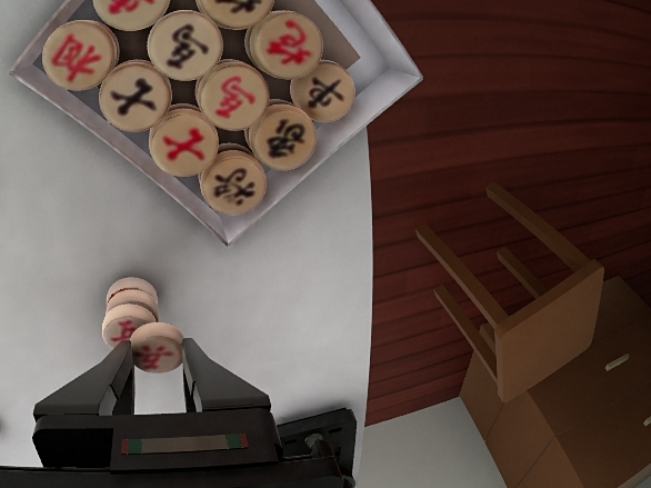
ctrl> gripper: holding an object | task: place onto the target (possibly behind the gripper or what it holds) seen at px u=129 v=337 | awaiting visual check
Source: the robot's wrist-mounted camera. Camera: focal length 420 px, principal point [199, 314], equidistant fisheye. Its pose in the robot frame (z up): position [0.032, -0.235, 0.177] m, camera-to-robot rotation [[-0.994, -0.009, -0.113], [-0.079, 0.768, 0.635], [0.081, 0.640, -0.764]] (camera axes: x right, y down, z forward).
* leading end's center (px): [157, 341]
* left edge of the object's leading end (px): [129, 340]
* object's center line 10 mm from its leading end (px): [157, 356]
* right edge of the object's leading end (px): [184, 341]
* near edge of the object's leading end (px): [158, 320]
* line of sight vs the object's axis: 45°
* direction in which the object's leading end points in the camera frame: [-0.08, -0.66, 0.75]
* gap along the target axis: 3 mm
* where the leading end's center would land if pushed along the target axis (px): [157, 337]
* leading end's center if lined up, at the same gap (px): [128, 340]
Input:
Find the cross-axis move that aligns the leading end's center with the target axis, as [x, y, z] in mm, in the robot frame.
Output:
[13.5, -0.1, 0.0]
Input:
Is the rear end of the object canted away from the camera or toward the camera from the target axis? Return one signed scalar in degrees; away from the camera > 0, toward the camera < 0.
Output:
1
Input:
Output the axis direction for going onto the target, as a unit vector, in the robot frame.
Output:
[0.00, 0.00, -1.00]
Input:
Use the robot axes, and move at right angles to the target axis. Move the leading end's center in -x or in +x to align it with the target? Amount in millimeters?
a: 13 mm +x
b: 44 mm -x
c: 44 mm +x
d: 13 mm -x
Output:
a
